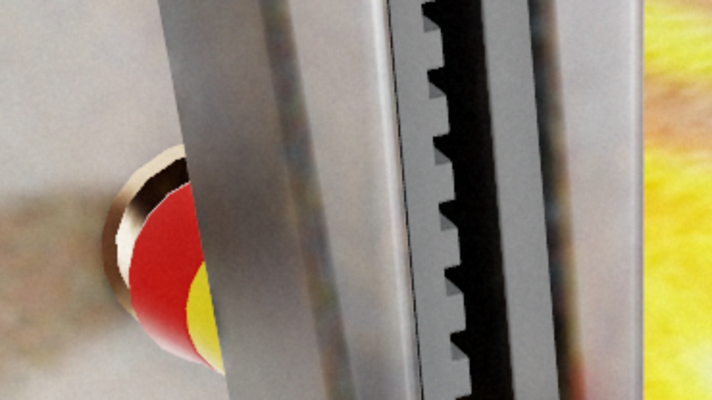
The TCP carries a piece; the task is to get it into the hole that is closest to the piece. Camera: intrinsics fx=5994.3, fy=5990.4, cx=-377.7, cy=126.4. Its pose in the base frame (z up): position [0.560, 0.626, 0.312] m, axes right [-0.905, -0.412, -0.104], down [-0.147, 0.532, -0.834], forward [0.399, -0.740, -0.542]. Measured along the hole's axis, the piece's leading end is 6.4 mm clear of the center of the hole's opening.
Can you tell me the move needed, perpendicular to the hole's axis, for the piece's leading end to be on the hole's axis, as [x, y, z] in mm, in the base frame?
[-1.6, -0.6, -3.5]
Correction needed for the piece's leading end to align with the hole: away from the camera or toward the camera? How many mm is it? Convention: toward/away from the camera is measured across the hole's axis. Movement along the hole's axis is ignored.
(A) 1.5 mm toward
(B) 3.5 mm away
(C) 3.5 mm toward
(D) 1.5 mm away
B
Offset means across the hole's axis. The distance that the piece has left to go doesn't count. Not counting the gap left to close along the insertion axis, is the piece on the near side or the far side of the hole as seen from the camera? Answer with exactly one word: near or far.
near
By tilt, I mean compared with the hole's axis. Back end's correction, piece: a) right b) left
b
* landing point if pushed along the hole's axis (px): [209, 204]
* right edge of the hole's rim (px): [358, 238]
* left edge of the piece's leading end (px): [120, 276]
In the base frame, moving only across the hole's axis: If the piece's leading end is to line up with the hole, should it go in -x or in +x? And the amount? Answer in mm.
1.6 mm -x
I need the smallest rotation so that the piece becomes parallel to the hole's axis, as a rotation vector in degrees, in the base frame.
[-12, -5, -20]
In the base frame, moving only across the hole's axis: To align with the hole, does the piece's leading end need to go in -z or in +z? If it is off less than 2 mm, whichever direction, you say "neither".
-z
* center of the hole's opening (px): [237, 245]
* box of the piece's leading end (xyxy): [120, 164, 304, 350]
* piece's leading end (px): [212, 258]
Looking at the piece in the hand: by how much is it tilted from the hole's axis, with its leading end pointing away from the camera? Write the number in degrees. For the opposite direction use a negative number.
13
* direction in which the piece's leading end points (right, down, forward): [-0.28, -0.30, 0.91]
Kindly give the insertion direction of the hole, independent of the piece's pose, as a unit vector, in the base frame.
[0.37, -0.93, 0.00]
